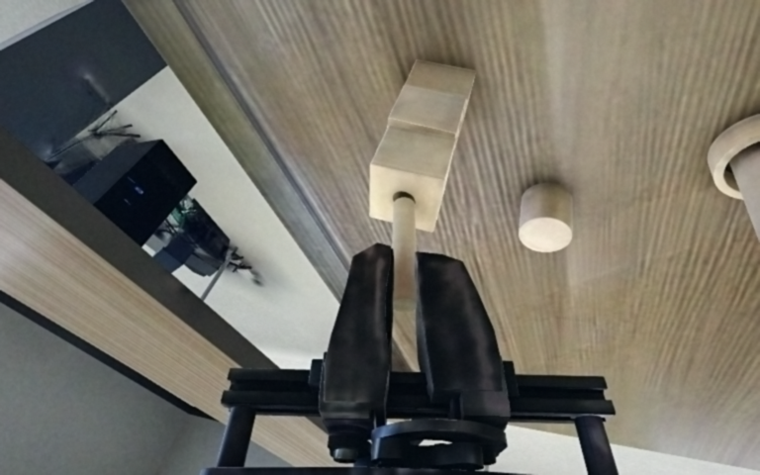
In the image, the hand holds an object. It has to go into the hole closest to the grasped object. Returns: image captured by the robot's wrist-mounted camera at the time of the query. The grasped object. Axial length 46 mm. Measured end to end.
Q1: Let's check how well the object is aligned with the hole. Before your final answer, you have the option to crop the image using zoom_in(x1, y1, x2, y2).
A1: zoom_in(350, 160, 460, 270)
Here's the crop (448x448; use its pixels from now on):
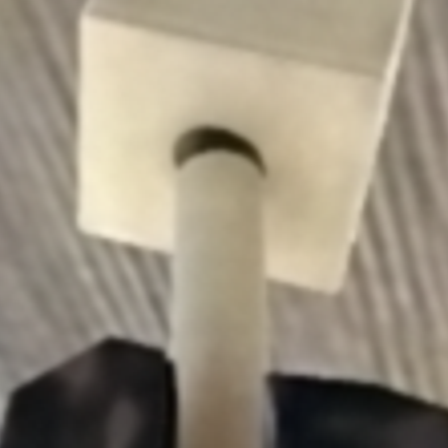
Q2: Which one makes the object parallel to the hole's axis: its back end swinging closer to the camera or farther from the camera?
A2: farther
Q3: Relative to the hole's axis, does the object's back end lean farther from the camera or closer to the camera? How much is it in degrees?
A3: 4° closer
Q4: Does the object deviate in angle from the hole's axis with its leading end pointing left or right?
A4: left
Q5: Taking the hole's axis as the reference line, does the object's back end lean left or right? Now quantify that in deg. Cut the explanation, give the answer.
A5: 14° right
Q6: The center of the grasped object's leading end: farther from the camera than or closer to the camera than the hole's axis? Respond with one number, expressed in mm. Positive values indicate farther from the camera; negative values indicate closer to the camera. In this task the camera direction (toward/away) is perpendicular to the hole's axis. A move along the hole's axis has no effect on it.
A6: -0.5
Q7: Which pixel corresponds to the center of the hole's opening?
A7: [218, 163]
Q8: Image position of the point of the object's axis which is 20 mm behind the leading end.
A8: [219, 337]
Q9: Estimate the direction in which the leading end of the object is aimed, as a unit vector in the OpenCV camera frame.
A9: [0.03, -0.76, 0.65]
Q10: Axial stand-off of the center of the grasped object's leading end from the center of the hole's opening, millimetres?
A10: 2.6 mm
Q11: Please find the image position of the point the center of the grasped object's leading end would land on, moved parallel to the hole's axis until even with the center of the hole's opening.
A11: [225, 162]
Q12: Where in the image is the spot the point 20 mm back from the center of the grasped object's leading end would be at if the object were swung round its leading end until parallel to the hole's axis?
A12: [164, 333]
